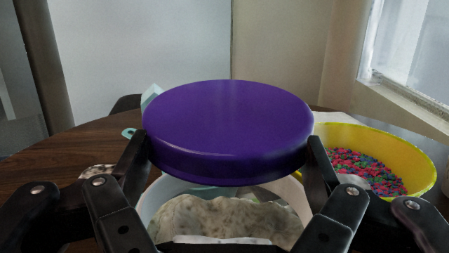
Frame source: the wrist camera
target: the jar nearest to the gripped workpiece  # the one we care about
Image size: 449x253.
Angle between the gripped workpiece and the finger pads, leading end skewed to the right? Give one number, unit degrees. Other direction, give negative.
1
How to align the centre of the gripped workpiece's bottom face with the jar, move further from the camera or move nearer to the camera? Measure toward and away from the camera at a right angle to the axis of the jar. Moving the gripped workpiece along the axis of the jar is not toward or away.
nearer
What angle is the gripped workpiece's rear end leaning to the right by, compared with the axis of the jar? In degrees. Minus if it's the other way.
0
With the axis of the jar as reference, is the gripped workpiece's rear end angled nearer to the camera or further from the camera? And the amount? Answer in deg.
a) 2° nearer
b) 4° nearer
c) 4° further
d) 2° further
b
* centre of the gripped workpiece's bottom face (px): (227, 131)
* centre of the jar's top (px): (226, 200)
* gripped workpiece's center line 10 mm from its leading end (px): (227, 116)
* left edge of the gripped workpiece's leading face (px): (143, 130)
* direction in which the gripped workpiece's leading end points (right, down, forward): [-0.01, 0.87, 0.49]
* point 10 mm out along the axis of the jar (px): (226, 184)
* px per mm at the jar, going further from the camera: 1.3
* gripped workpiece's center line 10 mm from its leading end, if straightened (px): (228, 115)
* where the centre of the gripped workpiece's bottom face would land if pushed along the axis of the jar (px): (226, 166)
